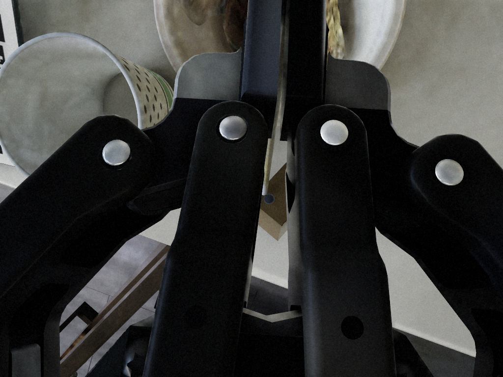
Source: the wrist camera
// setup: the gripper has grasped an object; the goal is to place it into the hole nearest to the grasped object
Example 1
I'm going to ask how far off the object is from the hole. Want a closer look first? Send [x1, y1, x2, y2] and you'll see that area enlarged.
[210, 140, 310, 240]
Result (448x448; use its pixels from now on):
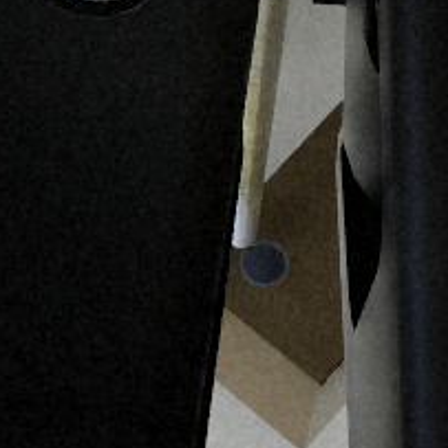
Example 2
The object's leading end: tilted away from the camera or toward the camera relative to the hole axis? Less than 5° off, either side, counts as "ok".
Away
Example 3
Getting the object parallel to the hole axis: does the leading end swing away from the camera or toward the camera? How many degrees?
Toward, 6°
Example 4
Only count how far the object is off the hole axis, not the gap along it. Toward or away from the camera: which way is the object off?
Away from the camera
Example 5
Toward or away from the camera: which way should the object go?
Toward the camera
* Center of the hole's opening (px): (264, 263)
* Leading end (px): (242, 234)
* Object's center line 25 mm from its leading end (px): (246, 186)
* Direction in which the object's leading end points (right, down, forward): [0.00, 0.27, 0.96]
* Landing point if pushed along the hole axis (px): (241, 239)
